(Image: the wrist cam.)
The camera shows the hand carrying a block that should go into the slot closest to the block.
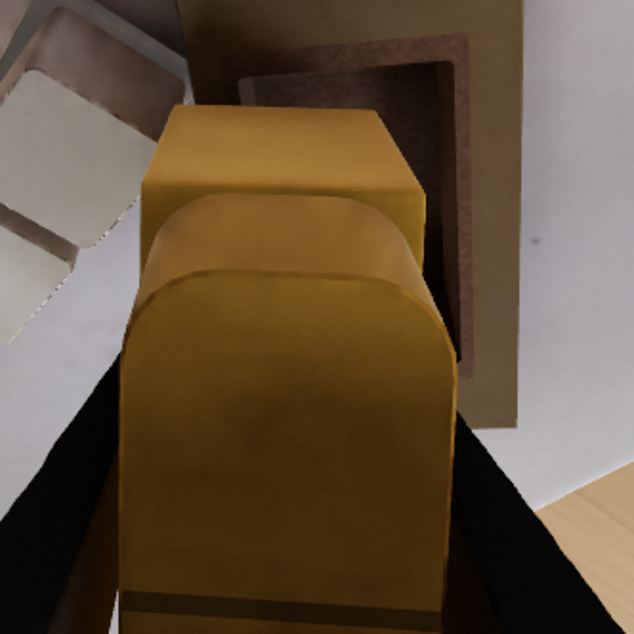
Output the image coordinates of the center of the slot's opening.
(358, 232)
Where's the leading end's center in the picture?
(268, 309)
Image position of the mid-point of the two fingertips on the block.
(271, 387)
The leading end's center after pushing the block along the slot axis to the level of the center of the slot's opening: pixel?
(270, 230)
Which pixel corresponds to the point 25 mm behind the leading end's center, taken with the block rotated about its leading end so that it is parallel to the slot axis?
(265, 464)
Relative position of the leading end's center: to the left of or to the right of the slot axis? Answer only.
left
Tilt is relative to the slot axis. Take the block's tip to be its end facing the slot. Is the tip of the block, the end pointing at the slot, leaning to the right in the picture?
No
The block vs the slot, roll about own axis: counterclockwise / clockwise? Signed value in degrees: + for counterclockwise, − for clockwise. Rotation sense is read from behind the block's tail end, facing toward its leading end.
-8
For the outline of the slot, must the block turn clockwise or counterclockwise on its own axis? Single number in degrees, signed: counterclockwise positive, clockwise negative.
+8
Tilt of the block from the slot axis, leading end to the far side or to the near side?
far side
